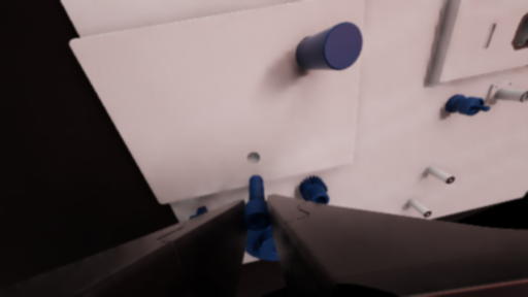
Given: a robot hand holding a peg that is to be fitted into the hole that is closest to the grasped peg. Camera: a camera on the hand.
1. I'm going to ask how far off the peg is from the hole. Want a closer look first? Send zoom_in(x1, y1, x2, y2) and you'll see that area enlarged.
zoom_in(190, 130, 300, 240)
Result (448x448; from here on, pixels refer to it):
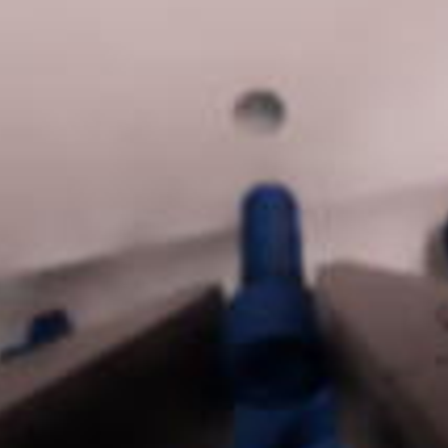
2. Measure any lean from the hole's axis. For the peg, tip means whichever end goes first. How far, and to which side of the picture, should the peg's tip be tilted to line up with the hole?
4° to the left
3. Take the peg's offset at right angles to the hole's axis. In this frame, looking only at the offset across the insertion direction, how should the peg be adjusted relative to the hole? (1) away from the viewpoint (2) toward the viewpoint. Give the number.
2
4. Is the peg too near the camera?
No
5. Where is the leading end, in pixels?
(269, 205)
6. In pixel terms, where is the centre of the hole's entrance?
(258, 114)
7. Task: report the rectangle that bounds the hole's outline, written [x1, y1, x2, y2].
[232, 91, 284, 137]
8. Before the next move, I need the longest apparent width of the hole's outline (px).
52 px
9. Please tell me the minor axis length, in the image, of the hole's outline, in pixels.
45 px
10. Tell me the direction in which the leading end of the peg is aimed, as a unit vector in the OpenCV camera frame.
[-0.07, -0.49, 0.87]
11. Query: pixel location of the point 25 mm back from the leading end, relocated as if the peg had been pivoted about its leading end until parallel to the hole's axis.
(289, 336)
